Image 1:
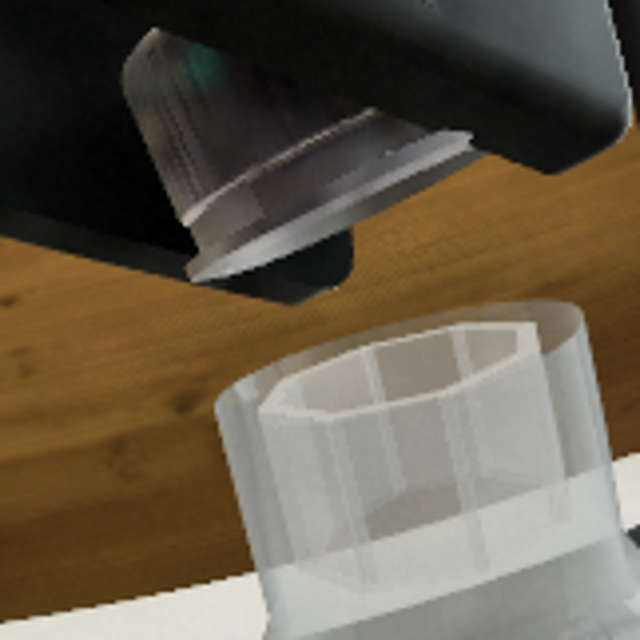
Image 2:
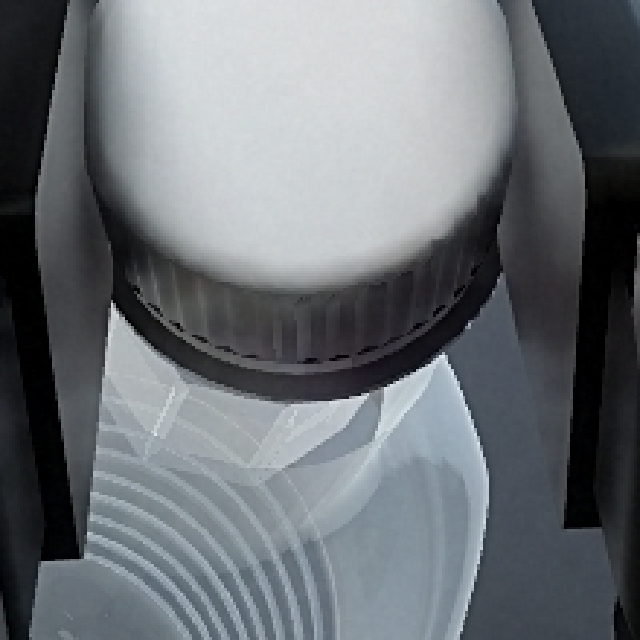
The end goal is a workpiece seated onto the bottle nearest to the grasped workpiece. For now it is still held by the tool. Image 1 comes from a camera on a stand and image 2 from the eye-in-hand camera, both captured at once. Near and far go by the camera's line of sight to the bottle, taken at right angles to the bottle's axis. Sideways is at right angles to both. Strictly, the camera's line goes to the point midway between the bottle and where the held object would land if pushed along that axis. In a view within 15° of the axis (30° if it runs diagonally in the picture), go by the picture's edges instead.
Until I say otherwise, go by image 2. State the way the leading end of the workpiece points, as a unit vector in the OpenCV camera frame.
[-0.01, 0.52, 0.86]

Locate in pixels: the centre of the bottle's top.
(258, 277)

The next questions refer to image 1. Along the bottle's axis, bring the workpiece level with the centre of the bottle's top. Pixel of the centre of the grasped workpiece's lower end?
(407, 364)

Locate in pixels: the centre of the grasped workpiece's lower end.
(369, 207)

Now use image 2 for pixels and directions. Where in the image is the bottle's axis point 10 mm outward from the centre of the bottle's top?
(289, 214)

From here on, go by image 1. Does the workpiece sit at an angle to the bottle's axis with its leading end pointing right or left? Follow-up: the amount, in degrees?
Right, 11°

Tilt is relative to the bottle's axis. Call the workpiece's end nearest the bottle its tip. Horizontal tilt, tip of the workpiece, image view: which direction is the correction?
Left

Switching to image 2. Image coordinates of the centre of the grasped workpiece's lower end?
(300, 196)

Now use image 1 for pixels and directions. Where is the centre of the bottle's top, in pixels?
(401, 366)

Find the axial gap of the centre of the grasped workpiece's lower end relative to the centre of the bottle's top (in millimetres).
12 mm

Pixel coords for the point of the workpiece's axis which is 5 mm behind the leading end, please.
(340, 145)

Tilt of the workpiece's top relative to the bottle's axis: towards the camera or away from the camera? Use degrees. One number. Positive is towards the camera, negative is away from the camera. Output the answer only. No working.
-8

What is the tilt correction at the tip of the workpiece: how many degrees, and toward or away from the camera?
8° away from the camera

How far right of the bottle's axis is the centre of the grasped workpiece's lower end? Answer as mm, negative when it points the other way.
0

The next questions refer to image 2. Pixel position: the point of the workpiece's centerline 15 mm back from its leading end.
(298, 84)

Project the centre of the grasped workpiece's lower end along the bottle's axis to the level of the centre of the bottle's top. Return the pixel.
(263, 272)
